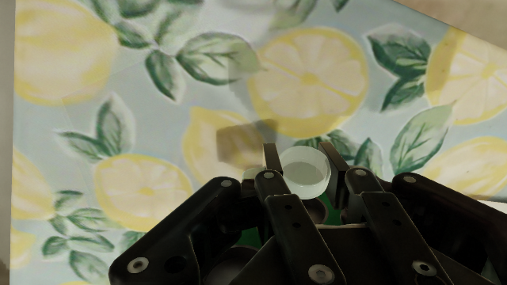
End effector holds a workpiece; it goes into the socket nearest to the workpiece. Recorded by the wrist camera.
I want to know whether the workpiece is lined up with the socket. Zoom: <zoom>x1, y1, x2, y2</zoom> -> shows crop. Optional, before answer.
<zoom>230, 140, 370, 280</zoom>
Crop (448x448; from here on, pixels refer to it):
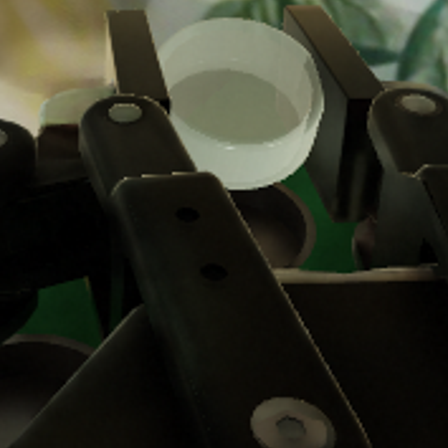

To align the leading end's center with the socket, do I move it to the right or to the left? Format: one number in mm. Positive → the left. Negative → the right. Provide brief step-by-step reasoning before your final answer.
Leading end at (229, 123), socket at (220, 220)
Gap along the axis ≈ 23.3 mm
Pushed straight in, it lands at (222, 231)
Its miss has a component of 3.0 px to the right
Scale that way ≈ 5.58 px/mm
Offset = 3.0 / 5.58 = 0.5 mm
Answer: 0.5

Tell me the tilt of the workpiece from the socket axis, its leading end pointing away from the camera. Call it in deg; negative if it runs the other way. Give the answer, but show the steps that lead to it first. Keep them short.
If it were straight, the workpiece would be seen about 57° from end-on
It's seen about 39° from end-on
Its tail end leans 57 - 39 = 18° nearer to the camera, so its leading end points further from the camera
Answer: 18

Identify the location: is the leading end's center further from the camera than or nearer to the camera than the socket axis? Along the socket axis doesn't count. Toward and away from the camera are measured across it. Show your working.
Leading end at (229, 123), socket at (220, 220)
Gap along the axis ≈ 23.3 mm
Pushed straight in, it lands at (222, 231)
Its miss has a component of 10.8 px nearer to the camera
Scale that way ≈ 3.57 px/mm
Offset = 10.8 / 3.57 = 3.0 mm
Answer: Nearer

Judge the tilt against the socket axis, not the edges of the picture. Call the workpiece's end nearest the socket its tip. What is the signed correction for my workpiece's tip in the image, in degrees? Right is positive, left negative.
4°

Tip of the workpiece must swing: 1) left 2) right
2
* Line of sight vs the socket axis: 51°
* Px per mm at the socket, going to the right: 5.5
